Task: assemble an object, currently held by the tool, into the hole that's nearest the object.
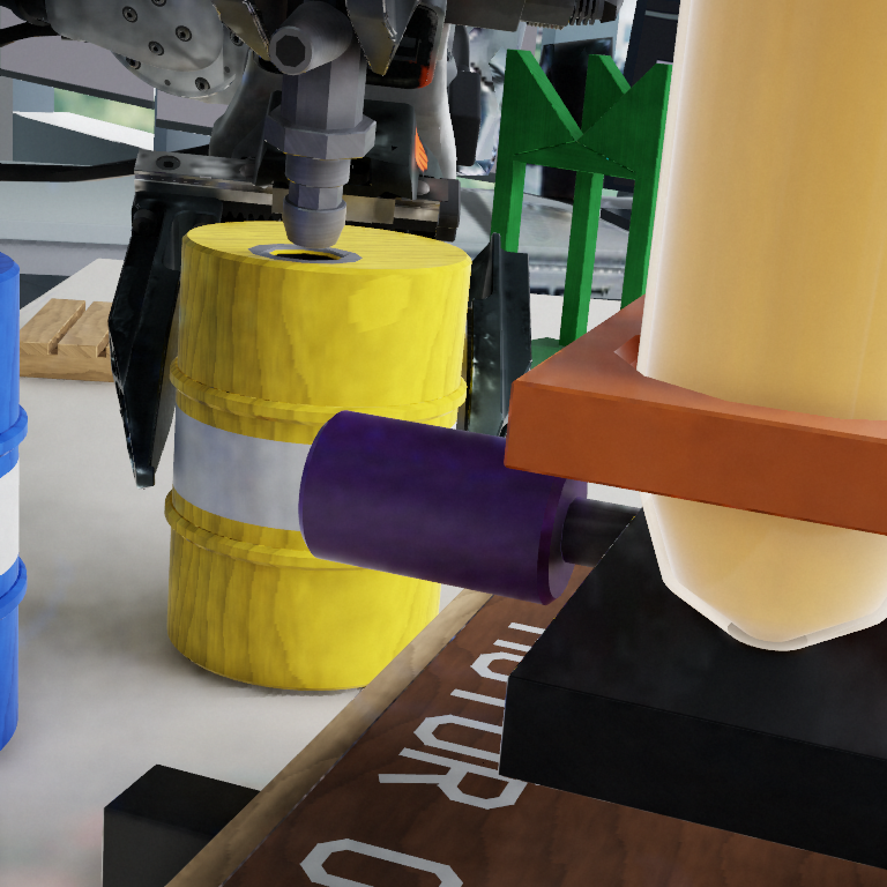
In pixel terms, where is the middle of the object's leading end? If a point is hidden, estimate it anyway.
[312, 240]
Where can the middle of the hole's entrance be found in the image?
[305, 253]
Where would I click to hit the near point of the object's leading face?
[311, 249]
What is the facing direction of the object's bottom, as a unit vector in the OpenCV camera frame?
[-0.11, 0.88, 0.46]
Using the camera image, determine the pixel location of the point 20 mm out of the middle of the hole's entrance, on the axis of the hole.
[311, 151]
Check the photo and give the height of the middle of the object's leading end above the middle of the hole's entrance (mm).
4.0 mm
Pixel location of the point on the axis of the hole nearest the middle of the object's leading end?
[306, 233]
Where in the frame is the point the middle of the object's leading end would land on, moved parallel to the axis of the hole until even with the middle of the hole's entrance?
[310, 261]
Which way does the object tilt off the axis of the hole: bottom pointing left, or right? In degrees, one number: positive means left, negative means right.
1.0
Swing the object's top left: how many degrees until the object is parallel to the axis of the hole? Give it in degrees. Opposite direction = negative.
1.0
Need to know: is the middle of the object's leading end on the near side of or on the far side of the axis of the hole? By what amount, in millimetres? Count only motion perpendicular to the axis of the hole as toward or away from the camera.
near side, 8.4 mm
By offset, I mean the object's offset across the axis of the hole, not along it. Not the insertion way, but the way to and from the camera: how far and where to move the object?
8.4 mm farther from the camera
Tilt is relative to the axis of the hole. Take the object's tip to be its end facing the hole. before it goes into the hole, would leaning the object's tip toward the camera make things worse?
no
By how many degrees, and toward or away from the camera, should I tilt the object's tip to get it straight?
12.0 degrees, toward the camera.
